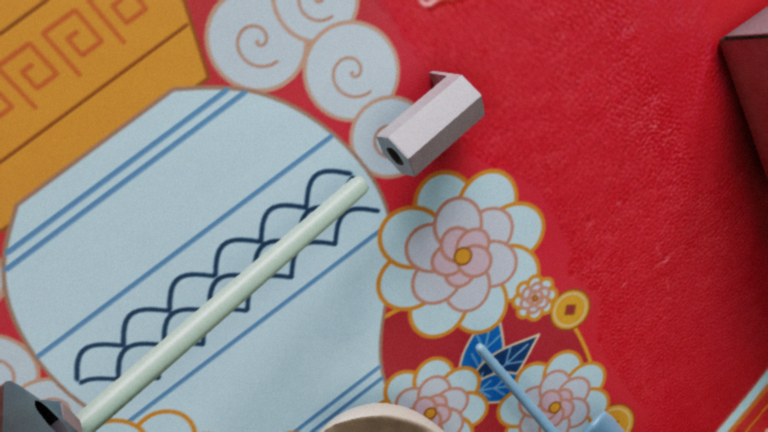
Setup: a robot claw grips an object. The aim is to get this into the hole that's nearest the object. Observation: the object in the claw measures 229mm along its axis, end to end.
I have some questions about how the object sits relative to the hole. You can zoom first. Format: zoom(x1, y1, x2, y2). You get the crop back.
zoom(290, 120, 430, 260)
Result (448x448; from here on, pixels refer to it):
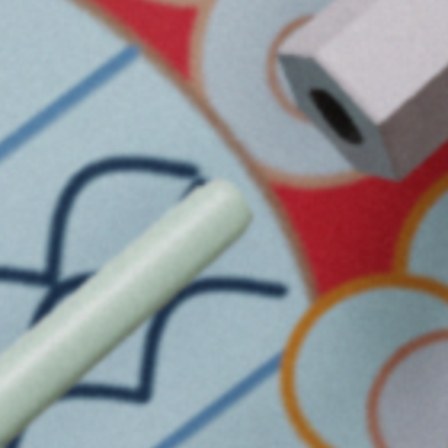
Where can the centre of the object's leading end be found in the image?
(236, 197)
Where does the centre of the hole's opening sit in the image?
(336, 116)
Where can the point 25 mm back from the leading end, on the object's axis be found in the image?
(53, 356)
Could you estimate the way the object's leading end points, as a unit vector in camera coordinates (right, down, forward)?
[0.65, -0.60, 0.46]
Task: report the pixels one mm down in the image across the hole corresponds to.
10.2
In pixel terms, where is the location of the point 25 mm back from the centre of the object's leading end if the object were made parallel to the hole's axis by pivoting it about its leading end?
(40, 366)
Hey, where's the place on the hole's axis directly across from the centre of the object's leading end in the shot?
(239, 200)
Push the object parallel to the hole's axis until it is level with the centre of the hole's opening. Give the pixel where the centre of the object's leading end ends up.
(333, 113)
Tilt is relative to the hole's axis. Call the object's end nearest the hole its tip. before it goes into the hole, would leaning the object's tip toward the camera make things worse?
no
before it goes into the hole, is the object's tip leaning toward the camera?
no
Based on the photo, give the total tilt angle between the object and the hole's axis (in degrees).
15°
